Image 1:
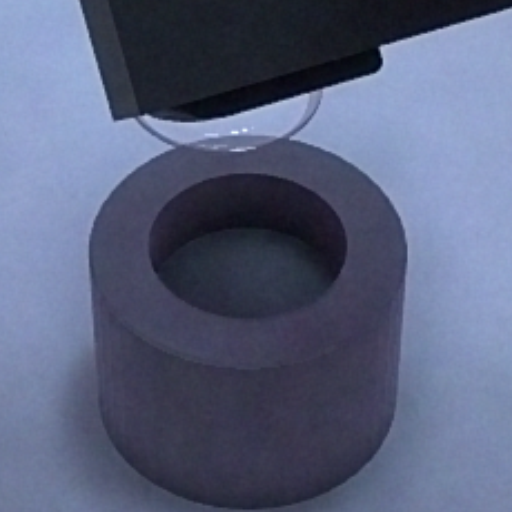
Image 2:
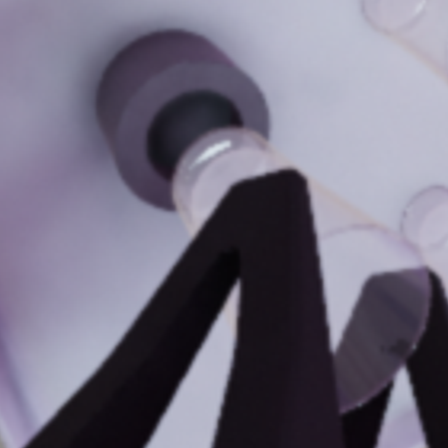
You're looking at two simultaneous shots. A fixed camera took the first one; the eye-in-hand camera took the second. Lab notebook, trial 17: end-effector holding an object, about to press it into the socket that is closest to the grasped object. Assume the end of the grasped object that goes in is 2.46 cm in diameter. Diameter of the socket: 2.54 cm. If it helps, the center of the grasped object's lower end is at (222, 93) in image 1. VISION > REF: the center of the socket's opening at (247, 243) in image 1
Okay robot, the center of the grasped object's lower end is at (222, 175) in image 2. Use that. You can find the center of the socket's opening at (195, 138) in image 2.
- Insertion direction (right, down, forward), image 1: [0.03, 0.69, 0.72]
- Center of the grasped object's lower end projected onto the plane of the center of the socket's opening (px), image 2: (189, 129)
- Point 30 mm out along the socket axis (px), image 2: (234, 192)
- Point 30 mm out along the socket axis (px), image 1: (248, 71)
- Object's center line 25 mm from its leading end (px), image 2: (267, 231)
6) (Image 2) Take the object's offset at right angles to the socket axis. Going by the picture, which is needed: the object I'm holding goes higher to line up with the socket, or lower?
lower
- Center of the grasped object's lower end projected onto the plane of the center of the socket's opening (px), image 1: (223, 247)
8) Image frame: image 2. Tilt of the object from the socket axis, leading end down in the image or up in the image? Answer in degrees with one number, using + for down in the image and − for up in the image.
0
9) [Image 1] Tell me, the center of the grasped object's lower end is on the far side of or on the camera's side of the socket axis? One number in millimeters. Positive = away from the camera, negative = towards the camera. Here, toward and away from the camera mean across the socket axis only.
-1
